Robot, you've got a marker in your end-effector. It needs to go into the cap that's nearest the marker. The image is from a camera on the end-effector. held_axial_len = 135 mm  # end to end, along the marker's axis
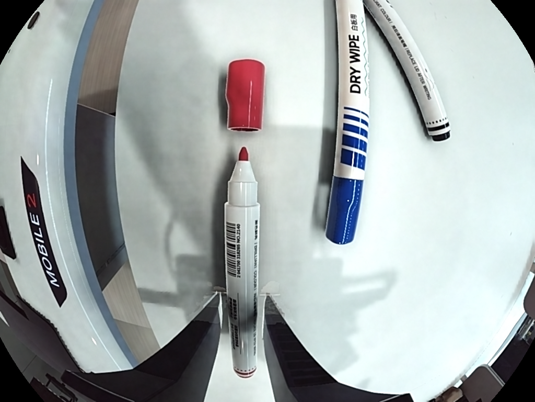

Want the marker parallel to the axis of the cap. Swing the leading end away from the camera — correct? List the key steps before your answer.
Leading end at (243, 146)
50 mm back along its center line: (241, 261)
If it were straight, that would be at (241, 257)
The difference has a component of 3.8 px towards the camera
At about 1.05 px/mm, that's 3.8 / 1.05 = 3.6 mm
Its back end leans asin(3.6 / 50) = 4° that way, so its leading end points away from the camera
=> No
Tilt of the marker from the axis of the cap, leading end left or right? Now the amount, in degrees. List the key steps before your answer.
Leading end at (243, 146)
50 mm back along its center line: (241, 261)
If it were straight, that would be at (241, 257)
The difference has a component of 0.2 px right
At about 2.18 px/mm, that's 0.2 / 2.18 = 0.1 mm
Its back end leans asin(0.1 / 50) = 0° that way
=> 0°
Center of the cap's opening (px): (244, 129)
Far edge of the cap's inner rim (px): (244, 131)
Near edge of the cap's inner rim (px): (244, 127)
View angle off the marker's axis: 84°
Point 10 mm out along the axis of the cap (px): (243, 152)
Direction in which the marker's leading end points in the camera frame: [0.04, -0.99, -0.15]
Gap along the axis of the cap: 7.7 mm
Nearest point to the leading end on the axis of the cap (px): (243, 147)
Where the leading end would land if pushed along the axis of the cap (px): (244, 128)
